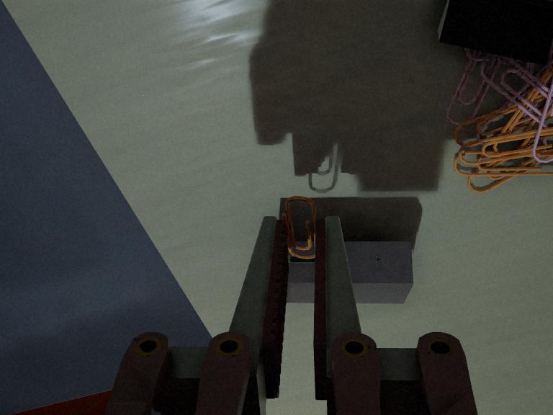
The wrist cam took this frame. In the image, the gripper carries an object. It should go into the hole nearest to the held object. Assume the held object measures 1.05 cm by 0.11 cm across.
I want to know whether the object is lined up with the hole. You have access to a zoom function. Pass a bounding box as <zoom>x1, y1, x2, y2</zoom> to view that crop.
<zoom>240, 200, 340, 300</zoom>
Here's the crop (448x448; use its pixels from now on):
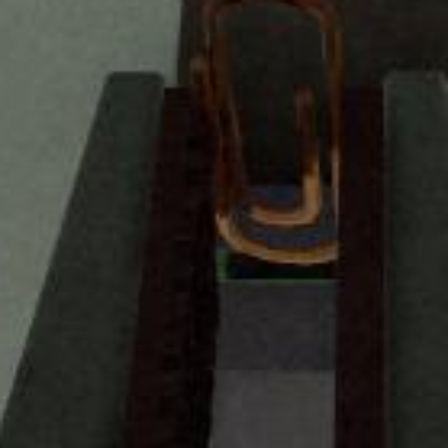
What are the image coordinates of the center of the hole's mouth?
[295, 265]
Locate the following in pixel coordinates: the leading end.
[288, 257]
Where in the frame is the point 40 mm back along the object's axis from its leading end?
[261, 34]
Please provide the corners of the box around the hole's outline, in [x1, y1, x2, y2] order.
[222, 251, 369, 280]
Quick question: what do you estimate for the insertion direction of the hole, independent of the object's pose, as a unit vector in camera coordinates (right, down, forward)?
[0.08, 0.36, 0.93]
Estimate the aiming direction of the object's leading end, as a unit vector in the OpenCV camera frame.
[0.08, 0.43, 0.90]
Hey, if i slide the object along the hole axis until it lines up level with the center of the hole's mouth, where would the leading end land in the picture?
[291, 276]
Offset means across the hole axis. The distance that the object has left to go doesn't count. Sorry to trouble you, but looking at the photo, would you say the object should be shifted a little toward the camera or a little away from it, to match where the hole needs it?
away
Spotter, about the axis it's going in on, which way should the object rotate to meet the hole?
Counterclockwise
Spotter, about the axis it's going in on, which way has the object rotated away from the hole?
Clockwise
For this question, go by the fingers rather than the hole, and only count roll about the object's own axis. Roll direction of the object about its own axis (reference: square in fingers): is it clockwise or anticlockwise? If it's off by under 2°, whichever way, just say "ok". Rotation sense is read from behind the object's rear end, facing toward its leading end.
clockwise
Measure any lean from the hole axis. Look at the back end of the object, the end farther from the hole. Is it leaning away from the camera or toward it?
Away
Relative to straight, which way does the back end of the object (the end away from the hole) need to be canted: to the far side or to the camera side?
Camera side
